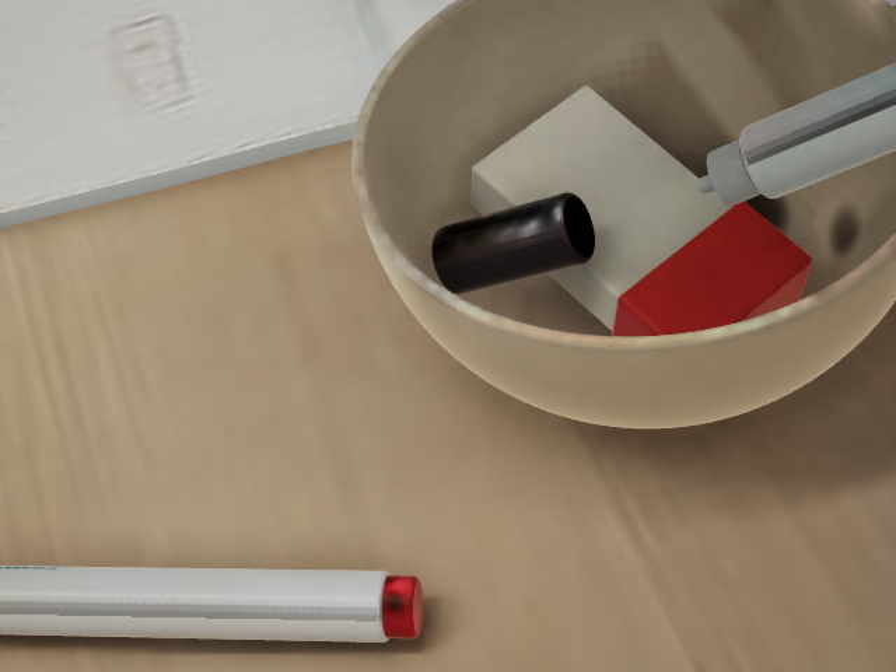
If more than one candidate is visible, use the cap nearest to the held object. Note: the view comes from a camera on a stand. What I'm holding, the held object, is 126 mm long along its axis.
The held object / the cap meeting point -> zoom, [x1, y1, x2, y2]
[416, 0, 896, 480]
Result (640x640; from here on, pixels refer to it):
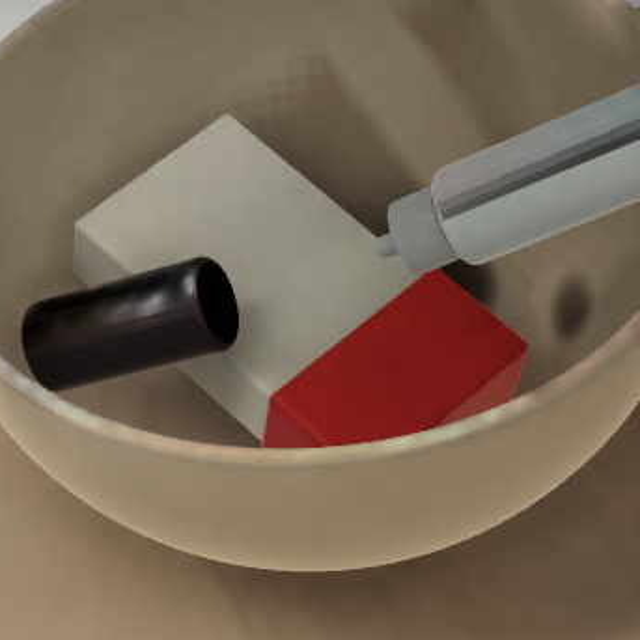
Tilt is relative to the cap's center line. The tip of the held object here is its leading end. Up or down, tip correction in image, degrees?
Up 7.0°
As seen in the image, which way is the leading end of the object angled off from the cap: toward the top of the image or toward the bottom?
bottom
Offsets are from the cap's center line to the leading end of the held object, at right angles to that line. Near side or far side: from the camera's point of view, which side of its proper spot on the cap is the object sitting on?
Far side
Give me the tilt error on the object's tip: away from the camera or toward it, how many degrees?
Away from the camera, 1.9°
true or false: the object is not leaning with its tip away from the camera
false
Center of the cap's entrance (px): [218, 302]
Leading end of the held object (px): [376, 250]
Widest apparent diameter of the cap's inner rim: 84 px
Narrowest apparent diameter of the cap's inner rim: 35 px
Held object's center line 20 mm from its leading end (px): [497, 200]
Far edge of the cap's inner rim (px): [235, 297]
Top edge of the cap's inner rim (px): [207, 261]
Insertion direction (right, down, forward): [-0.85, 0.20, 0.49]
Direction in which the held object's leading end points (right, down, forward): [-0.79, 0.32, 0.52]
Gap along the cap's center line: 24.8 mm
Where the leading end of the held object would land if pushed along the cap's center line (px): [227, 290]
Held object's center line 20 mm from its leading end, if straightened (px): [504, 216]
